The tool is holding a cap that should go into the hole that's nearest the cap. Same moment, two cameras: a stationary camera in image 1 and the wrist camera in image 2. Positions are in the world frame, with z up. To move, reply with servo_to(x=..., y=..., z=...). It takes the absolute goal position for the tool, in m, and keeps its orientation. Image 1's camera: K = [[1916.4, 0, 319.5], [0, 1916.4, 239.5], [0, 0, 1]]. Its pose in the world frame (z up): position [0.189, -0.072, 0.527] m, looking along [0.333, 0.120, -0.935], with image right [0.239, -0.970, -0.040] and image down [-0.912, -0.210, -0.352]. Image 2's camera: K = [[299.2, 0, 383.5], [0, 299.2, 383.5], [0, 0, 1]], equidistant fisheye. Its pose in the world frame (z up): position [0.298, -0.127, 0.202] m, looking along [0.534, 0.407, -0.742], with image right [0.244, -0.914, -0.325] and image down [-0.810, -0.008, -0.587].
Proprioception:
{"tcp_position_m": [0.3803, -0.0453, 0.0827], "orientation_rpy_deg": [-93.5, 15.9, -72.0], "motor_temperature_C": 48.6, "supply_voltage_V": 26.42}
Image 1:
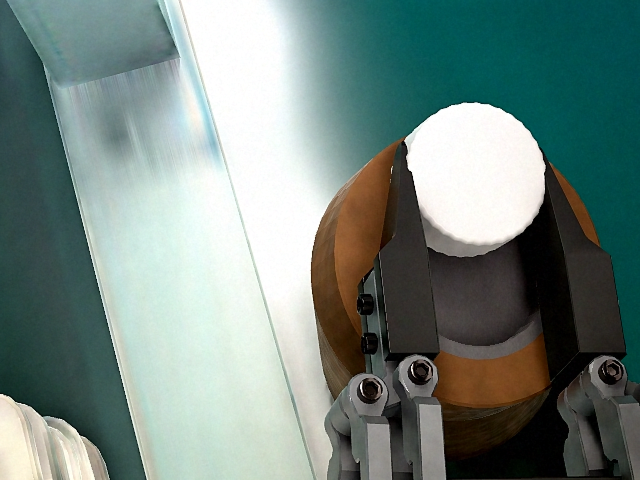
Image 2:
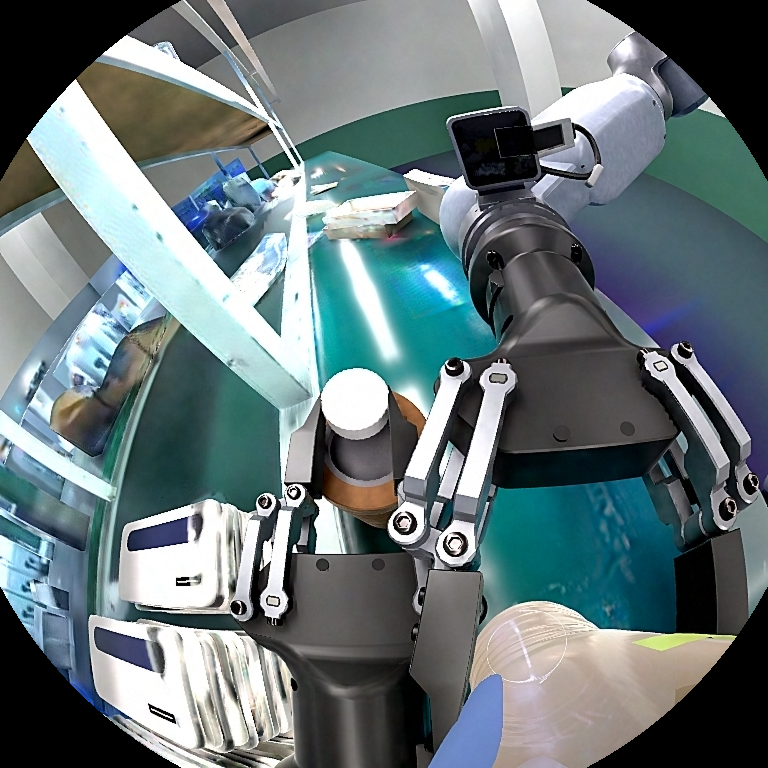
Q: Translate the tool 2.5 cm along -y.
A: servo_to(x=0.3803, y=-0.0703, z=0.0827)

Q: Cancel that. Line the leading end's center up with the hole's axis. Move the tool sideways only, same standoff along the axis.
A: servo_to(x=0.3634, y=-0.0544, z=0.0792)
